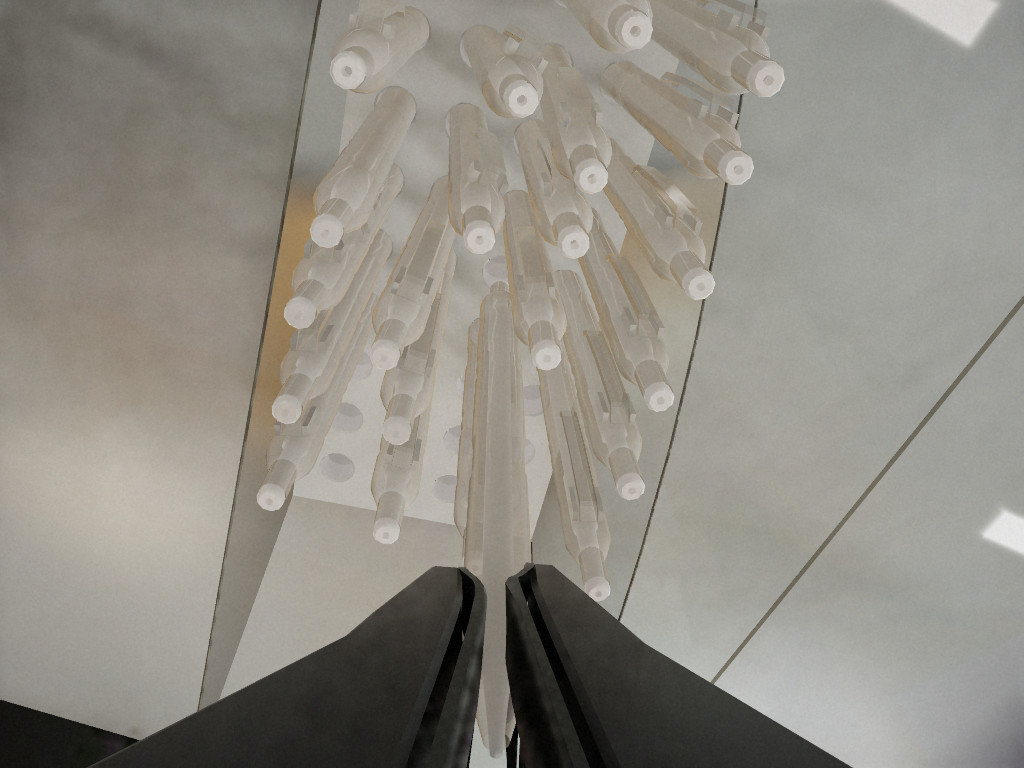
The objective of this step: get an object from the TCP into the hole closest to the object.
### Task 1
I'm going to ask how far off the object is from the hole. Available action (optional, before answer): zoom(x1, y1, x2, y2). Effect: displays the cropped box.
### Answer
zoom(420, 210, 570, 360)
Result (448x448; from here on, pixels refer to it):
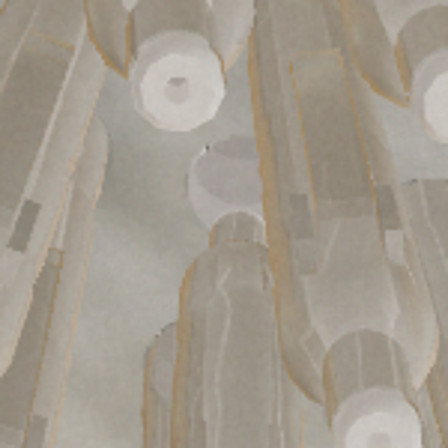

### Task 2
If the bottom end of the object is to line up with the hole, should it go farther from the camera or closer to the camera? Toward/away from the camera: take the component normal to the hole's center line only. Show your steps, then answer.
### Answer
Leading end at (239, 230), hole at (242, 191)
Gap along the axis ≈ 17.7 mm
Pushed straight in, it lands at (240, 155)
Its miss has a component of 35.9 px closer to the camera
Scale that way ≈ 10.69 px/mm
Offset = 35.9 / 10.69 = 3.4 mm
So: farther

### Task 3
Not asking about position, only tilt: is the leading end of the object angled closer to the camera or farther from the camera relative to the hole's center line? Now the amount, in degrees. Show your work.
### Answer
If it were straight, the object would be seen about 22° from end-on
It's seen about 20° from end-on
Its tail end leans 22 - 20 = 2° closer to the camera, so its leading end points farther from the camera
So: farther, 2°
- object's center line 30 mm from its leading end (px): (238, 375)
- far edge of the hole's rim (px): (241, 242)
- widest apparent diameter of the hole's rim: 108 px
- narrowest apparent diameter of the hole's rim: 101 px
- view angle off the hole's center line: 21°
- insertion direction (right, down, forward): [0.00, -0.47, 0.88]
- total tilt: 2°
